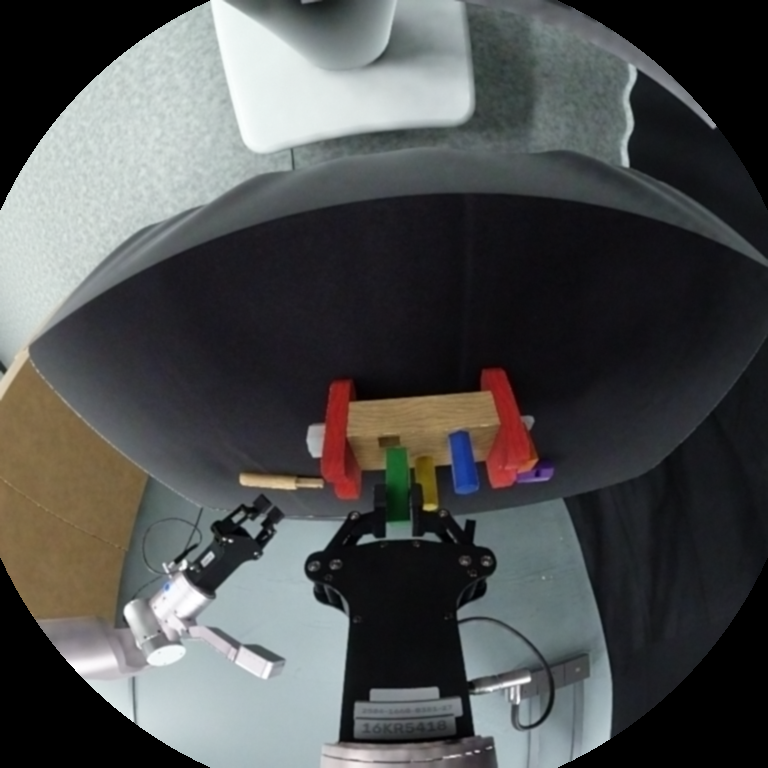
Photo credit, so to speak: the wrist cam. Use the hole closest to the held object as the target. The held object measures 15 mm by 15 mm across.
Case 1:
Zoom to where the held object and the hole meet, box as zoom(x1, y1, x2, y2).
zoom(320, 410, 450, 540)
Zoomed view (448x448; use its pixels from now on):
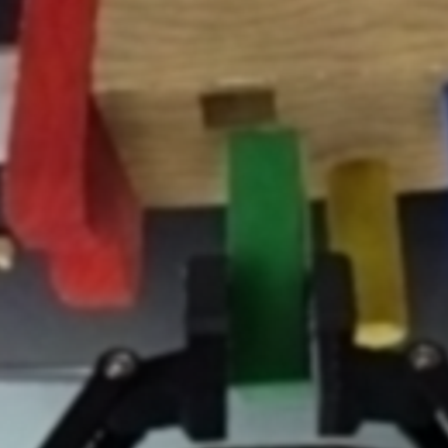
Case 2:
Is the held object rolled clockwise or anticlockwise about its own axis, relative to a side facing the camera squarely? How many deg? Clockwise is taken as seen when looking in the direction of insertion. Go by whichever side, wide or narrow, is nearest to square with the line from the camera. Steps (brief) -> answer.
Across its leading end, its midline runs from (232, 147) to (302, 140)
Square to the camera, that would run from (231, 145) to (302, 142)
So it's rolled about 8° anticlockwise
=> 8° anticlockwise
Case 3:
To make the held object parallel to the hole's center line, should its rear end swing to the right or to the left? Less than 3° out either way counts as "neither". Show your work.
Leading end at (267, 144)
50 mm back along its center line: (274, 374)
If it were straight, that would be at (274, 373)
The difference has a component of 0.3 px to the right
At about 5.33 px/mm, that's 0.3 / 5.33 = 0.1 mm
Its rear end leans asin(0.1 / 50) = 0° that way
=> neither
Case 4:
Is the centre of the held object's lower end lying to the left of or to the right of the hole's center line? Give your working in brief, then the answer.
Leading end at (267, 144), hole at (239, 111)
Gap along the axis ≈ 4.3 mm
Pushed straight in, it lands at (266, 126)
Its miss has a component of 26.6 px to the right
Scale that way ≈ 4.76 px/mm
Offset = 26.6 / 4.76 = 5.6 mm
=> right
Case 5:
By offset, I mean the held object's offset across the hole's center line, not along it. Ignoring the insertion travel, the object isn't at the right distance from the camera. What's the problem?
It's too far from the camera.
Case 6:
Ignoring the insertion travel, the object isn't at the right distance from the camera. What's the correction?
Bring it closer to the camera.
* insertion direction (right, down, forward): [0.00, -0.75, 0.66]
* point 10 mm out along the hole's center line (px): (240, 154)
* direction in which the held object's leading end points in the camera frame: [-0.01, -0.76, 0.65]
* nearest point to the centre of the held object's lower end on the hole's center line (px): (239, 129)
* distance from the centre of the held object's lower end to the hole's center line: 8.7 mm
